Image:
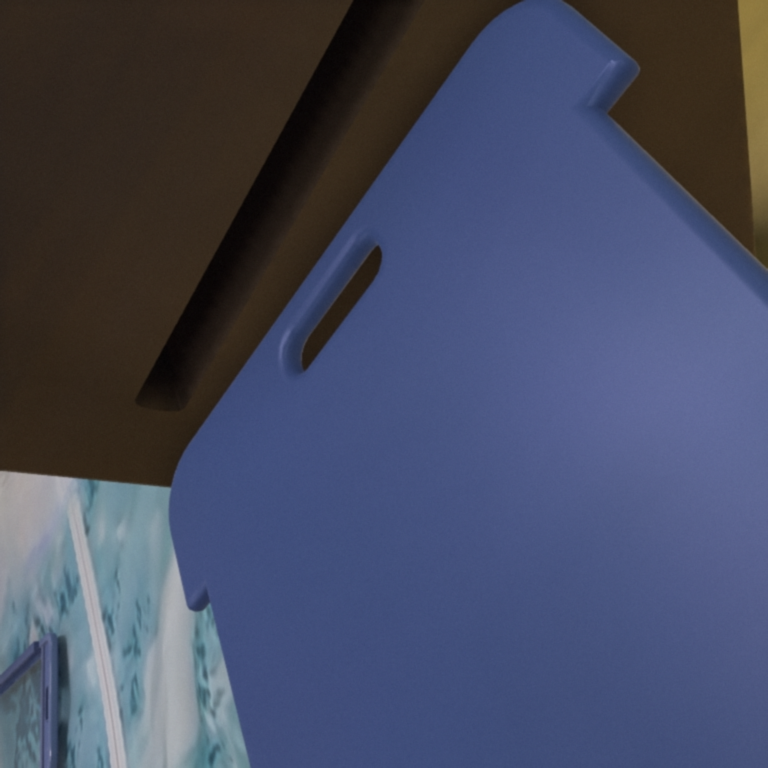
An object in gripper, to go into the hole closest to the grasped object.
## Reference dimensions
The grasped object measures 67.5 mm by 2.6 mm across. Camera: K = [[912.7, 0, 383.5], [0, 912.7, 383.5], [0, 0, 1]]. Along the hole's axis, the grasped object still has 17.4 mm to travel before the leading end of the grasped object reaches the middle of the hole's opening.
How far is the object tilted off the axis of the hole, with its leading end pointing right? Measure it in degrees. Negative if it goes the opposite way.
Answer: 0
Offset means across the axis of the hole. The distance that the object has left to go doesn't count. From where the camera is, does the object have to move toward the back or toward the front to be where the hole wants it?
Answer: back
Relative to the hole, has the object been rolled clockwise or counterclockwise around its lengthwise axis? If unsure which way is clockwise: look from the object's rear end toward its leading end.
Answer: clockwise
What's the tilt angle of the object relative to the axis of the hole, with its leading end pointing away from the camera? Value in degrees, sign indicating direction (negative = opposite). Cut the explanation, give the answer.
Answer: 2
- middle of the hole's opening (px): (278, 195)
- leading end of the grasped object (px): (320, 269)
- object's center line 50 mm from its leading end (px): (536, 719)
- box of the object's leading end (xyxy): [174, 12, 507, 462]
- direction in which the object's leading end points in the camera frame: [-0.33, -0.67, 0.66]
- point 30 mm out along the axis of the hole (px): (364, 370)
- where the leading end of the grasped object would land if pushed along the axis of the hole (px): (273, 176)
